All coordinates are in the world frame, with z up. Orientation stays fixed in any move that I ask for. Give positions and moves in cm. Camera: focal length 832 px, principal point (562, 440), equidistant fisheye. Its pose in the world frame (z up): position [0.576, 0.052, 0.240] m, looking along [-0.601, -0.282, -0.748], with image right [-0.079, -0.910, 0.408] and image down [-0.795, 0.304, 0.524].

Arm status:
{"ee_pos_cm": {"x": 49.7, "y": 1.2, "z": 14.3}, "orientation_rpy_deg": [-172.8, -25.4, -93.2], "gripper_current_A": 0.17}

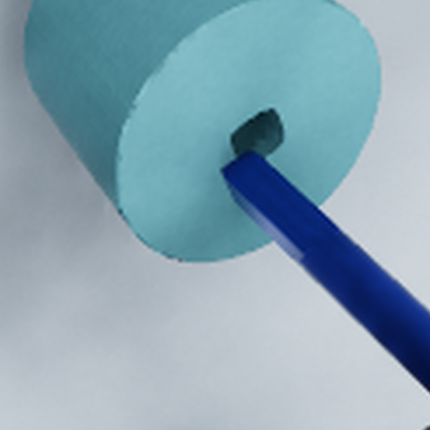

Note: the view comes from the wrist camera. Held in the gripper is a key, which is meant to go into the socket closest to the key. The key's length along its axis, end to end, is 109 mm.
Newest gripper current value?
0.17 A
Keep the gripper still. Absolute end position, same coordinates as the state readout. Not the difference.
{"x": 49.7, "y": 1.2, "z": 14.3}
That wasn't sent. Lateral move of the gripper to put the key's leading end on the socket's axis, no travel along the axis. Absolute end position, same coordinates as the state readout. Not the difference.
{"x": 50.0, "y": 0.6, "z": 14.2}
